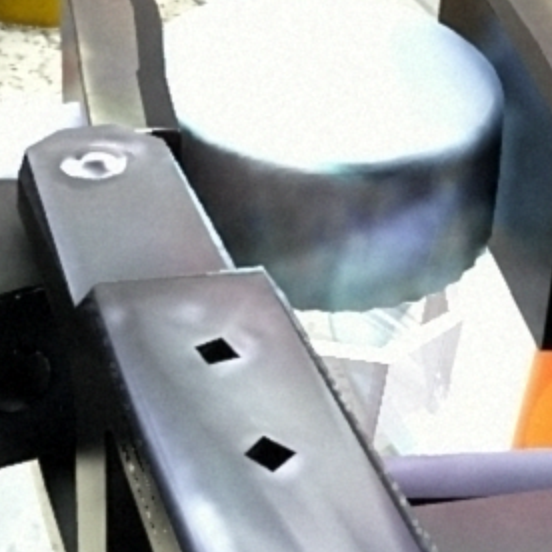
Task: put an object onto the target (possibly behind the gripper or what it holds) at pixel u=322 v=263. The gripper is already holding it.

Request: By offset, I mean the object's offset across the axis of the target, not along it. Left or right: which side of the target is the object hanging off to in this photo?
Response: left
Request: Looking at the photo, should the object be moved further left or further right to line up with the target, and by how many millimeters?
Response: Further right, 2.2 mm
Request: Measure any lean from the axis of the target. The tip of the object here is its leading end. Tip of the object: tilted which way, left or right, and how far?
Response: 4° to the right
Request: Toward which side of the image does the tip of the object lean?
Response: Right
